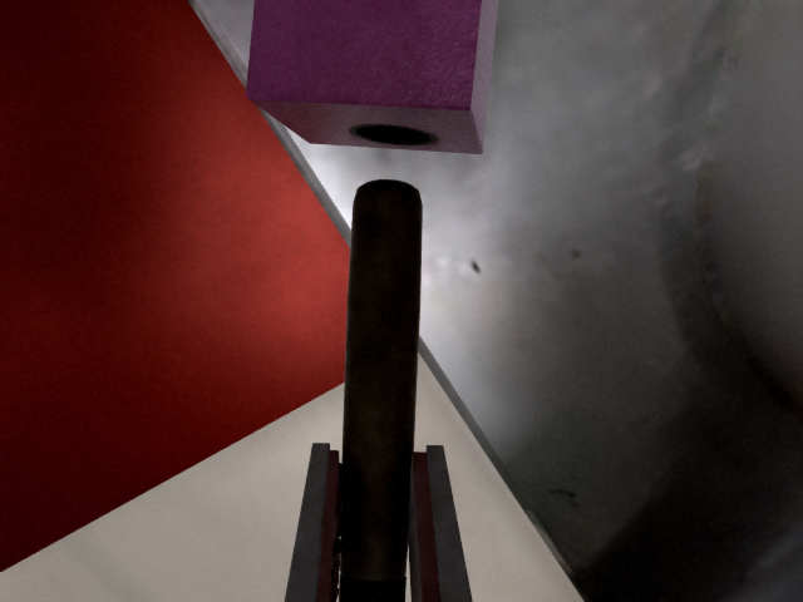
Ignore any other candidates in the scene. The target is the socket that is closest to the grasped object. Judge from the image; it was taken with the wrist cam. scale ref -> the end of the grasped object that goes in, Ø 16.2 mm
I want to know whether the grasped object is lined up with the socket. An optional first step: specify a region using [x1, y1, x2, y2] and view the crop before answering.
[190, 70, 580, 460]
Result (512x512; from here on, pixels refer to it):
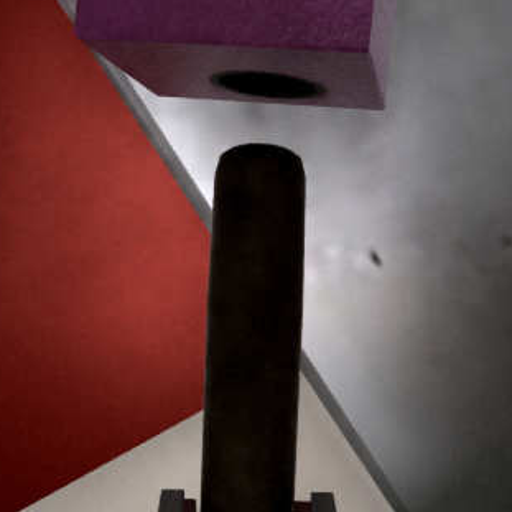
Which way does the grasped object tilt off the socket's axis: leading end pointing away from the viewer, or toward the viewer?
away
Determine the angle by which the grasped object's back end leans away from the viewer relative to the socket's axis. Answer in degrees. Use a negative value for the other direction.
-11.1
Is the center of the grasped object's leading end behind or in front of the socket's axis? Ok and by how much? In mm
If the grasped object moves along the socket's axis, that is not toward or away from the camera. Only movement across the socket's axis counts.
3.3 mm behind
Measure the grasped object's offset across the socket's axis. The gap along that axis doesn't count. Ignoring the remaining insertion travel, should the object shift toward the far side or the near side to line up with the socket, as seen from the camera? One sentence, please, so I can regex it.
It should shift toward the near side.
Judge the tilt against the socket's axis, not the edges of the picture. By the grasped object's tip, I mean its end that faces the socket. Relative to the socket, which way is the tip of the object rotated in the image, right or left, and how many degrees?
Left, 3.2 degrees
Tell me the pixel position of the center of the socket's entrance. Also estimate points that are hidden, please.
(267, 85)
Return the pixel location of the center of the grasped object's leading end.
(261, 154)
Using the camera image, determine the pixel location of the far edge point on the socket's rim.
(266, 96)
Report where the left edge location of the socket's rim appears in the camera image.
(217, 80)
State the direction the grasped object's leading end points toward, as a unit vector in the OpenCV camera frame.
[0.03, -0.98, 0.17]
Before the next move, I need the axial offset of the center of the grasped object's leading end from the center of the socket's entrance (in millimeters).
11.4
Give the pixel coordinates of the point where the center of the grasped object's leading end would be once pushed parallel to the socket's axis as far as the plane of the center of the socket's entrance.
(267, 90)
